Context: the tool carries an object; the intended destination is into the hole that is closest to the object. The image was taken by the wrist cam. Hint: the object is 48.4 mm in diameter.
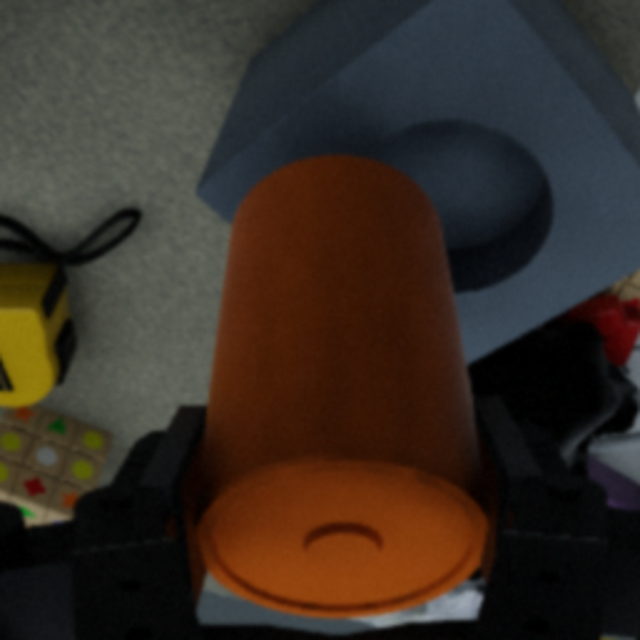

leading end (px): [336, 244]
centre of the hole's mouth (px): [448, 213]
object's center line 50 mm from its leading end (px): [340, 408]
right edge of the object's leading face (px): [441, 244]
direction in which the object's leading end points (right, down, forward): [0.00, -0.68, 0.73]
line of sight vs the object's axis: 37.0°
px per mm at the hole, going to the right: 4.0
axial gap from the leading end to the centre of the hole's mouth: 20.4 mm
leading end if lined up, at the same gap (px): [449, 264]
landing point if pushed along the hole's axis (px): [344, 194]
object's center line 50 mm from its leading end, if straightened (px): [311, 408]

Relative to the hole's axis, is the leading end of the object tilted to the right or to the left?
left

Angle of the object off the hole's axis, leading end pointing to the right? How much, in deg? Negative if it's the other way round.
-6.1

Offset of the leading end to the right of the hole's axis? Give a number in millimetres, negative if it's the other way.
-26.2

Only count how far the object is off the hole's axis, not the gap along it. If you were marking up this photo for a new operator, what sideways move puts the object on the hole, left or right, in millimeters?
Right, 26.2 mm

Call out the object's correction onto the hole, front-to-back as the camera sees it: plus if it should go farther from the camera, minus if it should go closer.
+3.6 mm

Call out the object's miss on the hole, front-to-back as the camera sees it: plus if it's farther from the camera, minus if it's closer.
-3.6 mm
